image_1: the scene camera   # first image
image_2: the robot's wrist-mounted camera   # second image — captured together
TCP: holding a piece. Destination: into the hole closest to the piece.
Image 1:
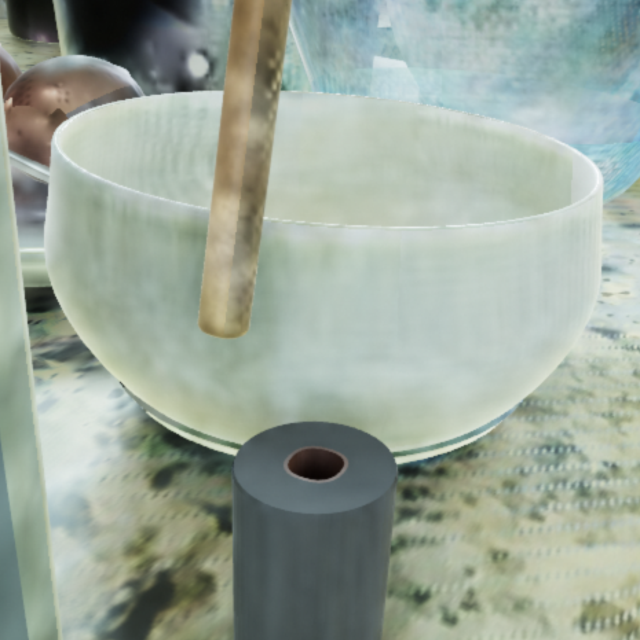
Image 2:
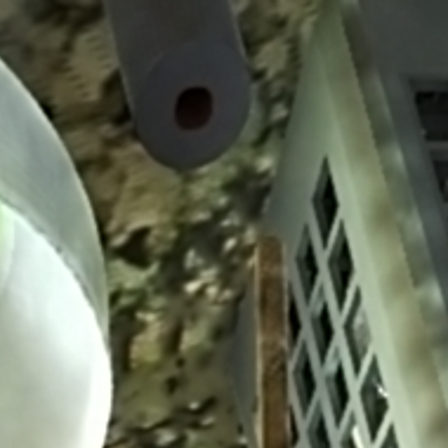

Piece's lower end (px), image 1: (222, 333)
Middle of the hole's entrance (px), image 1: (316, 463)
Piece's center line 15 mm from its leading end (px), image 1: (239, 195)
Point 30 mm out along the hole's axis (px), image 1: (326, 239)
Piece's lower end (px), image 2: (270, 246)
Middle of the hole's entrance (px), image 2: (193, 108)
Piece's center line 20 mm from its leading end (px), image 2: (272, 344)
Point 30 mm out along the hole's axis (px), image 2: (233, 259)
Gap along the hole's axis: 21 mm
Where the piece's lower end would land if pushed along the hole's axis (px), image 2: (243, 146)
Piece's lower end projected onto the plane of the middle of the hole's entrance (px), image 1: (225, 489)
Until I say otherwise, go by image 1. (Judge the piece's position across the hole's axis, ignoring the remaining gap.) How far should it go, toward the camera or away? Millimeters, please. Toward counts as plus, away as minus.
-5 mm
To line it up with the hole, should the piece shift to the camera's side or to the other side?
the other side
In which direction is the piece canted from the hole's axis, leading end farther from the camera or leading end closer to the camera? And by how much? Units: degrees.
10.4 degrees closer
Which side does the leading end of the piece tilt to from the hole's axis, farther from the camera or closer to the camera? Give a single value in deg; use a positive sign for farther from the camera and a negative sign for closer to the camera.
-10.4
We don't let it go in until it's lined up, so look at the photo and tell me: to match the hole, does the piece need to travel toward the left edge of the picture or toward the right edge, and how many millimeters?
Toward the right edge, 11 mm
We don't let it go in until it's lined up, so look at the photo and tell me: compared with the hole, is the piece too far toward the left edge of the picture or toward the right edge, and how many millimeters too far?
Toward the left edge, 11 mm
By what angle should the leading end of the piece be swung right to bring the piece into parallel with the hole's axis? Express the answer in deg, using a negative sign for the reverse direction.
6.6
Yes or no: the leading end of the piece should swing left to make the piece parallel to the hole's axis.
No
